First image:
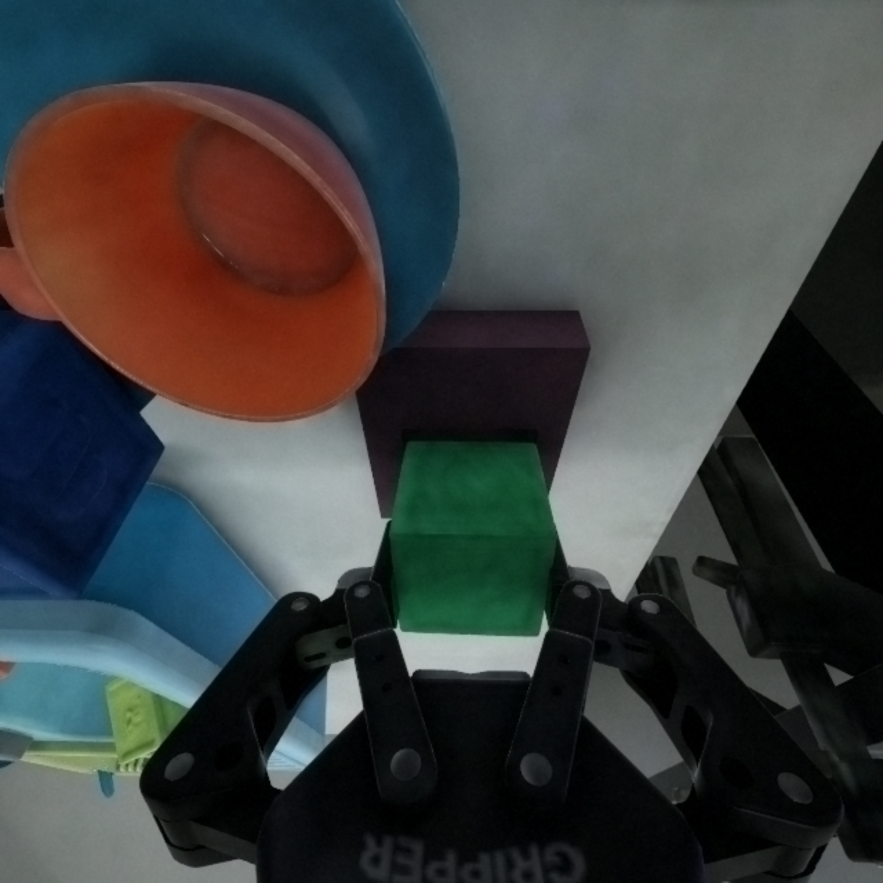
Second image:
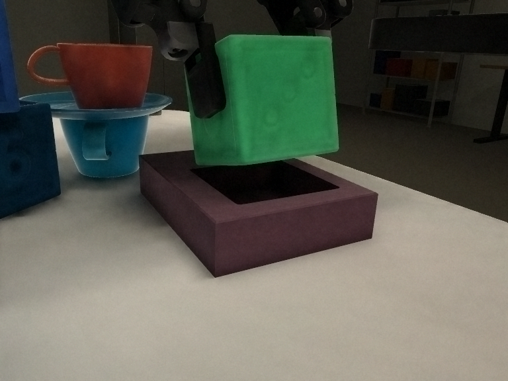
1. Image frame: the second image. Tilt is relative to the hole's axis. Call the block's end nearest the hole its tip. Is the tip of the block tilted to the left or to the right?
The tip is tilted to the right.
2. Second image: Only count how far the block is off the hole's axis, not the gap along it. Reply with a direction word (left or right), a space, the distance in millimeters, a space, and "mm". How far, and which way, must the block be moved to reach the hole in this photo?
left 0.9 mm
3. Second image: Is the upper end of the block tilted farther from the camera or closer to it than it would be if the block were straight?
farther
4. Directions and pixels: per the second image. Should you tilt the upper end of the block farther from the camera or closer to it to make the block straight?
closer
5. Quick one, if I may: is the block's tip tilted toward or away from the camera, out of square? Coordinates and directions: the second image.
Toward
